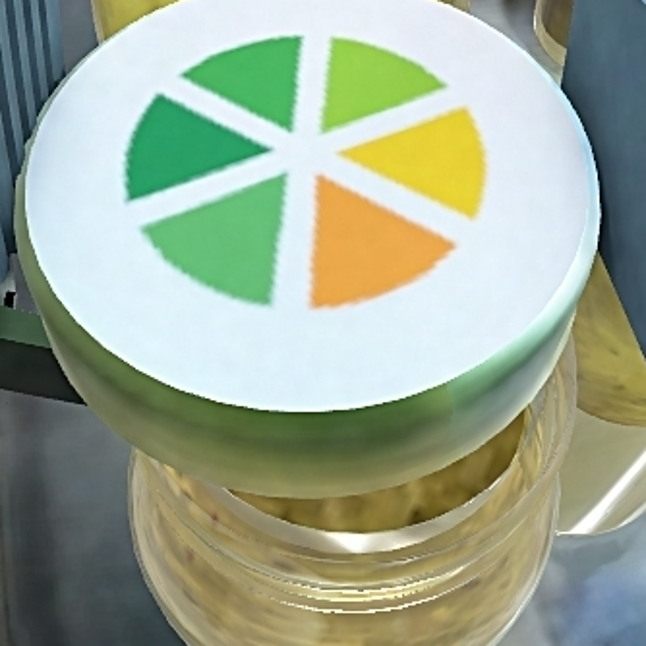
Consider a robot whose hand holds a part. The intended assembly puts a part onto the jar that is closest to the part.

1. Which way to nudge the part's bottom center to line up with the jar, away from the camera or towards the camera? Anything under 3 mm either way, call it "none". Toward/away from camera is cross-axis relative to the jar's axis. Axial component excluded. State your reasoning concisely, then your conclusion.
Bottom at [307, 239], jar at [356, 342]
Gap along the axis ≈ 6.8 mm
Pushed straight on, it lands at [307, 278]
Its miss has a component of 62.2 px away from the camera
Scale that way ≈ 8.48 px/mm
Offset = 62.2 / 8.48 = 7.3 mm
=> towards

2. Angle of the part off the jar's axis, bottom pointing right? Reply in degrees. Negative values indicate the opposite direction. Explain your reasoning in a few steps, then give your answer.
Bottom at [307, 239]
10 mm back along its center line: [306, 171]
If it were straight, that would be at [307, 170]
The difference has a component of 1.2 px left
At about 11.52 px/mm, that's 1.2 / 11.52 = 0.1 mm
Its top leans asin(0.1 / 10) = 1° that way, so its bottom points right
=> 1

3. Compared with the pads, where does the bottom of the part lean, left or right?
right

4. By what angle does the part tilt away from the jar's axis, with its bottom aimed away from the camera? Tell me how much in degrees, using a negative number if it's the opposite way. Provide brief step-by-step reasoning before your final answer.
Bottom at [307, 239]
10 mm back along its center line: [306, 171]
If it were straight, that would be at [307, 170]
The difference has a component of 0.6 px towards the camera
At about 8.69 px/mm, that's 0.6 / 8.69 = 0.1 mm
Its top leans asin(0.1 / 10) = 1° that way, so its bottom points away from the camera
=> 1
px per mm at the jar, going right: 10.3
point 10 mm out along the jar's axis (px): [361, 286]
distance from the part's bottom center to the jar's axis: 8.9 mm
